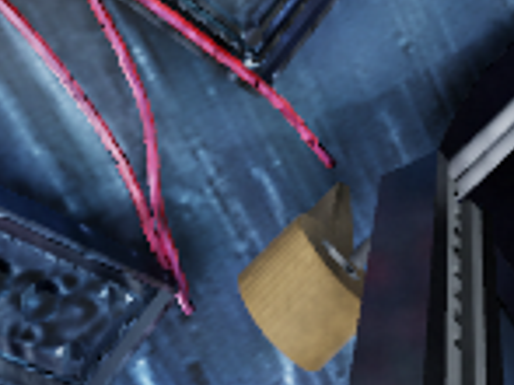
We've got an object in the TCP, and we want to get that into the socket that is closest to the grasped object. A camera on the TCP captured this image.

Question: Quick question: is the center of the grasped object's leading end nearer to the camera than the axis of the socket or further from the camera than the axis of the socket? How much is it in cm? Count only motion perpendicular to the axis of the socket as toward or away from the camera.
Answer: Hard to tell from this view: probably between 0.20 cm nearer and 1.00 cm further. A closer look or another angle would help.
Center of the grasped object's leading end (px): (361, 268)
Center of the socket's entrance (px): (340, 260)
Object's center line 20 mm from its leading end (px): (441, 191)
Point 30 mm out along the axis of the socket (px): (460, 141)
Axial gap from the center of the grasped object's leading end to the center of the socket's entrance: 0.14 cm
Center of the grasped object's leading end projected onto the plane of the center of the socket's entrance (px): (355, 273)
